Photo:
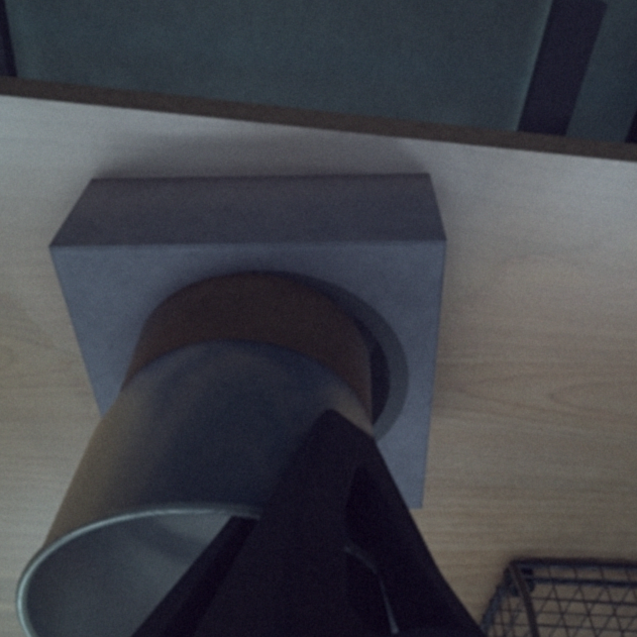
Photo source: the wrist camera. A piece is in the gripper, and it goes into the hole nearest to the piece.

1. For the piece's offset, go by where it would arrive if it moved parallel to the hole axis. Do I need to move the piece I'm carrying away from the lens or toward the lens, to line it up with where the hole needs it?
I need to move it away from the lens.

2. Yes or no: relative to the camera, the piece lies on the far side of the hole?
No

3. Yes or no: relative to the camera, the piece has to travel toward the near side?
No

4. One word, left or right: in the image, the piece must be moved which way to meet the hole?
right

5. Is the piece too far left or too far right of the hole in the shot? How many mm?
Left, 6.1 mm
